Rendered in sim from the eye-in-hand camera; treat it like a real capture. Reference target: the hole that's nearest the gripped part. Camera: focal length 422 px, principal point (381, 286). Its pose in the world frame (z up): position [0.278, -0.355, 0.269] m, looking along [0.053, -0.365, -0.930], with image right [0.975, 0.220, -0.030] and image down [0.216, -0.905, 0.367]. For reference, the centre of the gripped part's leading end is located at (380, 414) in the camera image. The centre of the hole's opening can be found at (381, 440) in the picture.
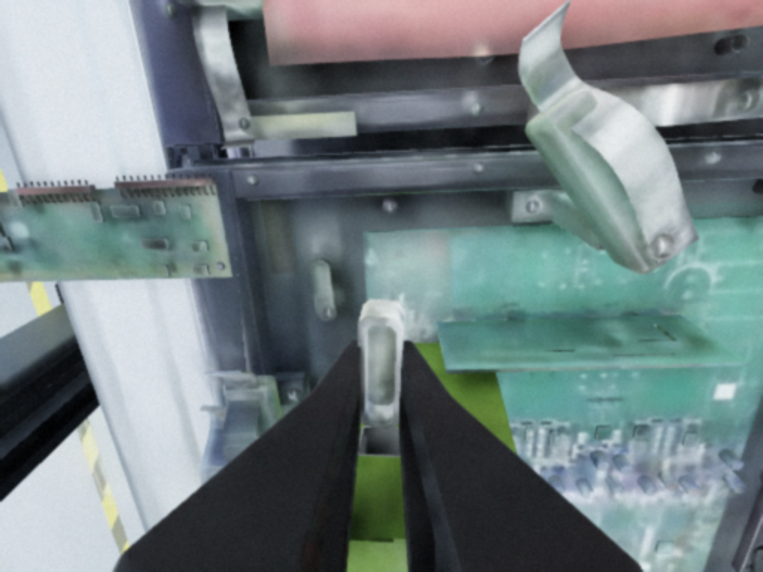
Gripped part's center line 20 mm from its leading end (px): (381, 358)
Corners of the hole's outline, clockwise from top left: (363, 427), (402, 428), (400, 455), (358, 453)
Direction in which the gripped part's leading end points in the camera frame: [-0.02, 0.89, 0.46]
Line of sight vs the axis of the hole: 48 deg
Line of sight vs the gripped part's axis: 46 deg

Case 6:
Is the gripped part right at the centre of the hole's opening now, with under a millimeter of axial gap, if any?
No
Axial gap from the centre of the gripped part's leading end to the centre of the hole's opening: 12.1 mm
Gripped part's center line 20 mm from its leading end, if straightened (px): (376, 354)
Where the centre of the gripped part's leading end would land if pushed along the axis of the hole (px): (382, 447)

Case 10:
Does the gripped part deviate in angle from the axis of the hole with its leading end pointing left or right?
Left

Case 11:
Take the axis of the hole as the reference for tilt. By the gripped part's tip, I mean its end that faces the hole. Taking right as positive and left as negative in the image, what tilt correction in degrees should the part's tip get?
4°

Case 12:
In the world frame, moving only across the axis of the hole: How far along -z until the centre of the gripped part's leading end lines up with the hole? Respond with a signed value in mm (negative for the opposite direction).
+2.7

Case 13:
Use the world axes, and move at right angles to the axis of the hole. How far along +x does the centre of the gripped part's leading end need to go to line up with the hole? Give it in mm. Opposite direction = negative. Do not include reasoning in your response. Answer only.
-0.3

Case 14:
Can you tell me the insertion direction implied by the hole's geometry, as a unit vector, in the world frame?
[0.27, -0.96, 0.00]

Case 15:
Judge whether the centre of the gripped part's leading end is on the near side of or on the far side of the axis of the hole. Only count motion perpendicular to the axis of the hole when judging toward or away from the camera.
Near side

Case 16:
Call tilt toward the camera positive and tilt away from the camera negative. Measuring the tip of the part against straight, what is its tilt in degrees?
-6°

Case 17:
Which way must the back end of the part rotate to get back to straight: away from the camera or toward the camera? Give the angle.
Away from the camera, 6°

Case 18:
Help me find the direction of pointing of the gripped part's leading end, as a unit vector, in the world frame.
[0.20, -0.98, -0.10]
